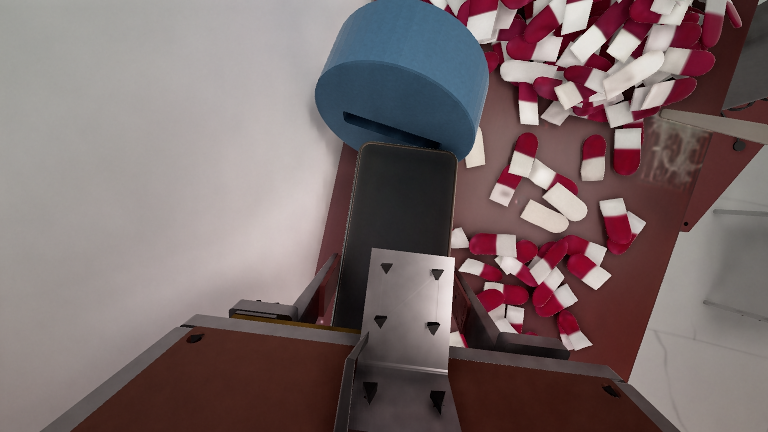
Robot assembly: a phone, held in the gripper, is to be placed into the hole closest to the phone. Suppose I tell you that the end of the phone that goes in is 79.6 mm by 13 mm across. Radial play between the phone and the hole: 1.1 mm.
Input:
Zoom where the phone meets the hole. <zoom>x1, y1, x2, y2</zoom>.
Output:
<zoom>270, 80, 510, 320</zoom>
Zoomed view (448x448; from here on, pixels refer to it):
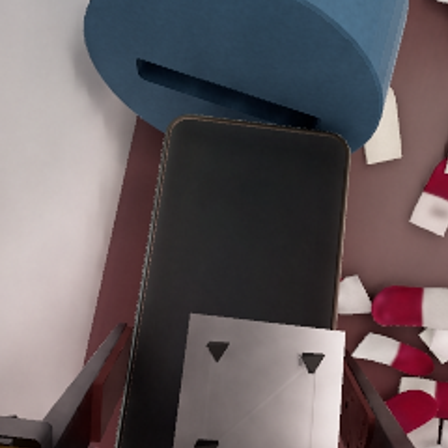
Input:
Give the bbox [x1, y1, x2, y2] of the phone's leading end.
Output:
[179, 110, 342, 143]
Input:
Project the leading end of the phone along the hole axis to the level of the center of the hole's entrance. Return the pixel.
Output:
(263,114)
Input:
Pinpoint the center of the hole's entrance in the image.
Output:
(227,98)
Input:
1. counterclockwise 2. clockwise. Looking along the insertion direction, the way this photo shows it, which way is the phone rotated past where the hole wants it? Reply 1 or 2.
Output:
1
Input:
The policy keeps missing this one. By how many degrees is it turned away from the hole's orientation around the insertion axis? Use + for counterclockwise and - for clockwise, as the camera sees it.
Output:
3.9°
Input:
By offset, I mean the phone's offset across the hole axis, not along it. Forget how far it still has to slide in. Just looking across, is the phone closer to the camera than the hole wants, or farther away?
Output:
farther away
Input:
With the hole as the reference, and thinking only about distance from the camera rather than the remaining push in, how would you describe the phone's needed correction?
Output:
Closer to the camera
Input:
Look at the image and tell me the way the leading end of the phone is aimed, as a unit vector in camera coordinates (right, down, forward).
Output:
[0.13, -0.98, 0.16]
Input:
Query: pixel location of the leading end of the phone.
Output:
(259,127)
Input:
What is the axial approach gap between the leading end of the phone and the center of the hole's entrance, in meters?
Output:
0.007
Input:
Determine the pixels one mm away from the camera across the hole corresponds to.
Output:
1.3
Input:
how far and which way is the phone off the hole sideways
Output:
17 mm right
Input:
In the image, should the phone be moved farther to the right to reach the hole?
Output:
No
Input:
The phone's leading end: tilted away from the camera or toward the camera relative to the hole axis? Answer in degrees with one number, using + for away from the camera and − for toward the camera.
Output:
-1.3
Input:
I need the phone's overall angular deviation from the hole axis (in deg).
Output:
9.9
